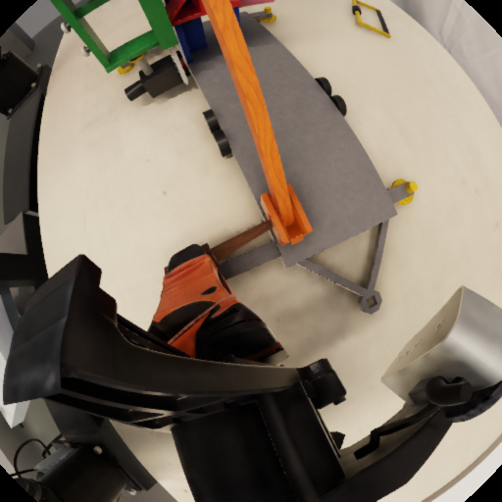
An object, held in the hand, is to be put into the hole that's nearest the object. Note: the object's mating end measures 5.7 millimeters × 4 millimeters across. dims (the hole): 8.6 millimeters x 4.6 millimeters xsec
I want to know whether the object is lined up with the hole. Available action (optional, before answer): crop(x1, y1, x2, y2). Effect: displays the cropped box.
crop(200, 170, 300, 270)
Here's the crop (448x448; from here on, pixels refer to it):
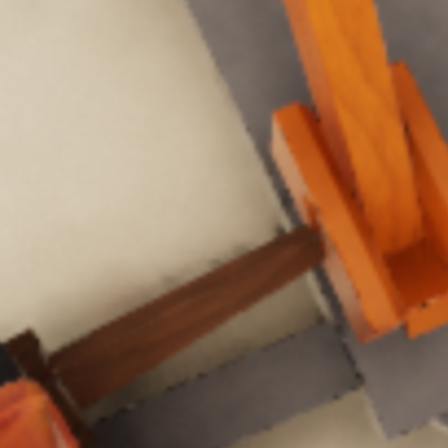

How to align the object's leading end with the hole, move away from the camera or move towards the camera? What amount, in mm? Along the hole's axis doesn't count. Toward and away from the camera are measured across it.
Unclear from this view: somewhere between 17.0 mm towards and 6.0 mm away. A closer look or another angle would help.
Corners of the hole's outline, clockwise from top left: [301, 190], [313, 209], [328, 253], [316, 233]
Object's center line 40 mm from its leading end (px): [63, 384]

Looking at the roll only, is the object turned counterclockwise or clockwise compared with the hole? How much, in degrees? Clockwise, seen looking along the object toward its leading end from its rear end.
Can't tell exactly from this view: probably between 24 degrees clockwise and 26 degrees counterclockwise. A closer look or another angle would help.

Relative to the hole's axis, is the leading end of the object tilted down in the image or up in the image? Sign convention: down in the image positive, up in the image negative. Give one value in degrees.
-5

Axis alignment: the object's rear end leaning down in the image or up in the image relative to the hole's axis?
Down
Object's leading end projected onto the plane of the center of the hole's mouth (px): [325, 237]
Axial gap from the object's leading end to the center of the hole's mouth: 1.2 mm
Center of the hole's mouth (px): [315, 222]
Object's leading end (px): [317, 241]
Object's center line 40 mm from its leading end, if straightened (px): [55, 361]
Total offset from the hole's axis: 4.1 mm
